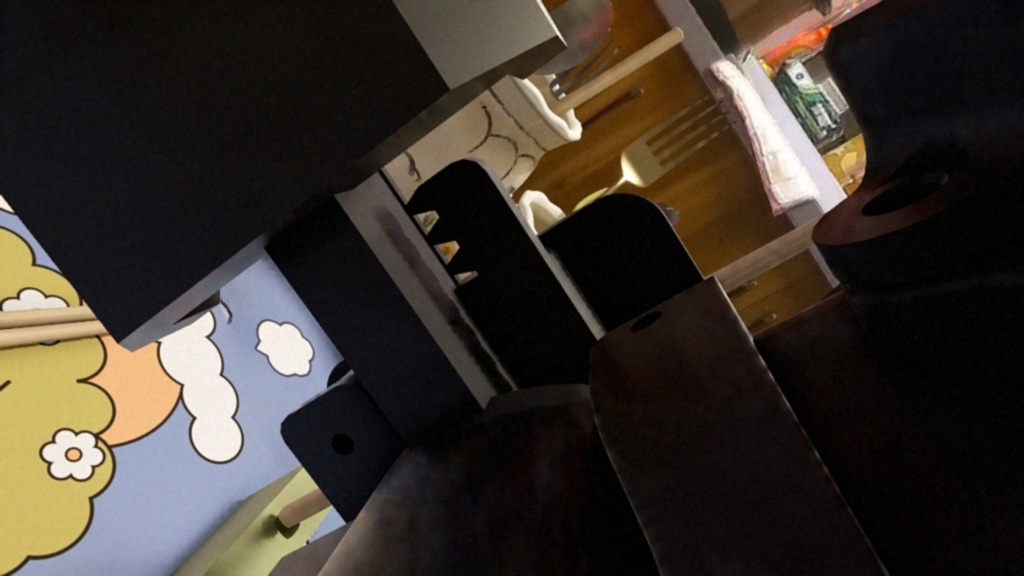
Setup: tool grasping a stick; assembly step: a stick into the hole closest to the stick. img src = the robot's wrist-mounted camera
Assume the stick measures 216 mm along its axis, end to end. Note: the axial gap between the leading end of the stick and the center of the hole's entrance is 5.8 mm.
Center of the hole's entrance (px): (287, 523)
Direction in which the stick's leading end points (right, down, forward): [-0.81, 0.49, 0.31]
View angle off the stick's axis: 45 degrees
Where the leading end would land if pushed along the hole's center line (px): (274, 523)
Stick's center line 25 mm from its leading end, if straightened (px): (338, 488)

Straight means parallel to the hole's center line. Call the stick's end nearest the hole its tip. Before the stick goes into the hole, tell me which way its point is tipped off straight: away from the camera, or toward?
Toward

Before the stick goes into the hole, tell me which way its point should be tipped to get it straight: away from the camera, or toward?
Away

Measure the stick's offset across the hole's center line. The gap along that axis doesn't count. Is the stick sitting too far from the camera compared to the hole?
No

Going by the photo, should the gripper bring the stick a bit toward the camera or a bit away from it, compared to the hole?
A bit away from the camera, 4.4 mm.
